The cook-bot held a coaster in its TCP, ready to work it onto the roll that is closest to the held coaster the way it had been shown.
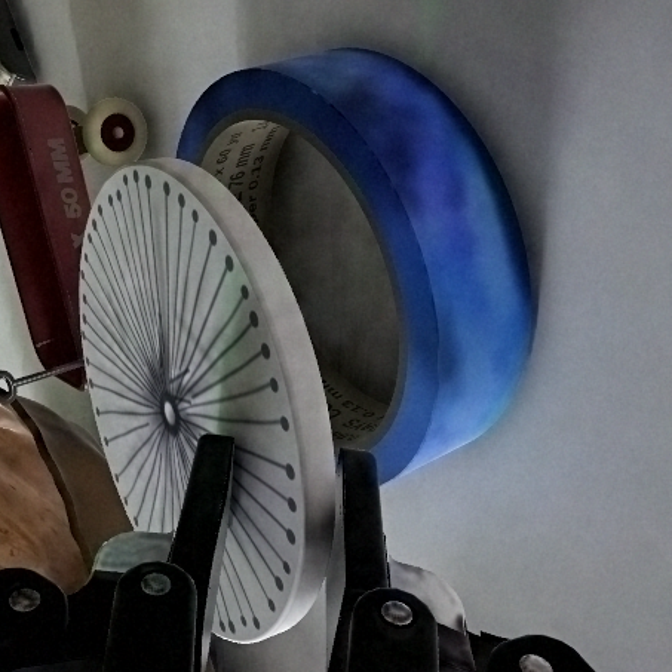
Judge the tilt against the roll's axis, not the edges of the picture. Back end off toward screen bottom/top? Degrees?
Toward screen top, 7°
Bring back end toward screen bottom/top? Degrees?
Toward screen bottom, 7°
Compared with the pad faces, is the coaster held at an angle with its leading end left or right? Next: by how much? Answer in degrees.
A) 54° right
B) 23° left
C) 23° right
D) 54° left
A
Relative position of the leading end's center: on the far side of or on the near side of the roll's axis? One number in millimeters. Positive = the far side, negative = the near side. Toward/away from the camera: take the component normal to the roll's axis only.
+7
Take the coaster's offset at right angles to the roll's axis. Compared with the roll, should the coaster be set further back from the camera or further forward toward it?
Further forward
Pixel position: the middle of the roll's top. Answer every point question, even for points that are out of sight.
(281, 290)
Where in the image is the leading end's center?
(199, 397)
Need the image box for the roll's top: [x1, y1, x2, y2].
[171, 69, 438, 490]
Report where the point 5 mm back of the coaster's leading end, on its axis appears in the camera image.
(178, 402)
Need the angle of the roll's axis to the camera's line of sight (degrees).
59°
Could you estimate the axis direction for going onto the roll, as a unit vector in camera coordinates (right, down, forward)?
[0.85, -0.33, 0.42]
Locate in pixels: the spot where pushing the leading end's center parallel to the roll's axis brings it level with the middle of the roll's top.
(291, 360)
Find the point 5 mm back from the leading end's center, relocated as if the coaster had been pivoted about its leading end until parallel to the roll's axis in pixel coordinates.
(179, 405)
